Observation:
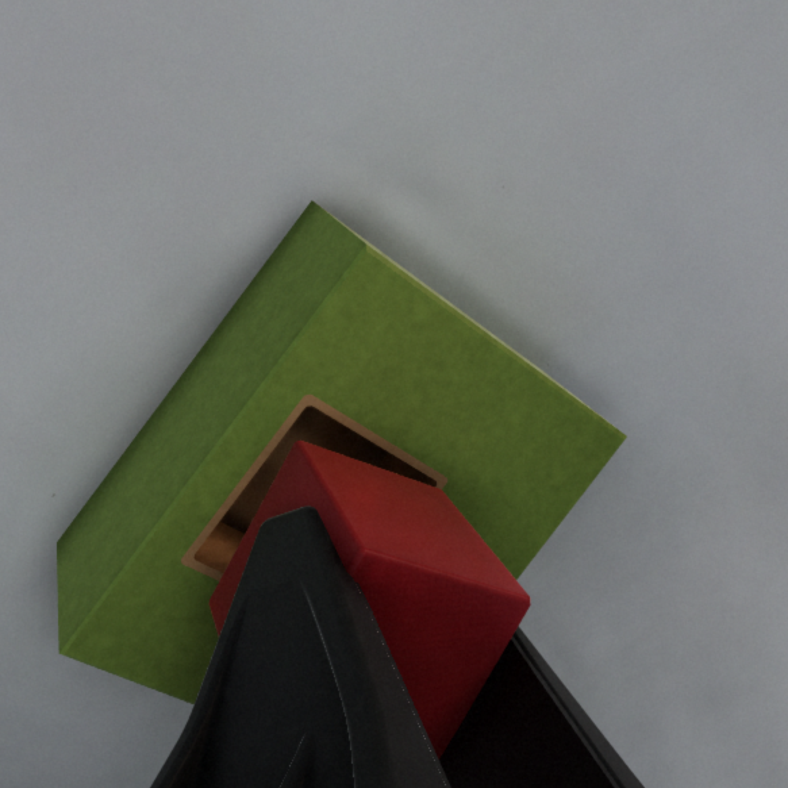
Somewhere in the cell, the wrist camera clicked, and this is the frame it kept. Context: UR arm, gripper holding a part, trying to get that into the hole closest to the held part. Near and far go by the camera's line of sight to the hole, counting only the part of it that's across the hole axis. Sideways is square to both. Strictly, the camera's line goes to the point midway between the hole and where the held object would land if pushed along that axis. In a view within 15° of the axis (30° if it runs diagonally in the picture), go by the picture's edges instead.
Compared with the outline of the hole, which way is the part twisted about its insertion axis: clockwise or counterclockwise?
It's twisted counterclockwise.
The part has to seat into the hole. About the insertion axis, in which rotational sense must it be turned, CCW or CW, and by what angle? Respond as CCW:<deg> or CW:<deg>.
CW:10
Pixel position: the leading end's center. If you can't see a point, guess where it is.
(328, 543)
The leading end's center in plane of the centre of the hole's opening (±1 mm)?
No
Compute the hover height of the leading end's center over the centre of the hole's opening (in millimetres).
6
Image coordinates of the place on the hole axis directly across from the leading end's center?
(331, 541)
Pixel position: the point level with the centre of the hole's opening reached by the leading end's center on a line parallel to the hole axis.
(316, 520)
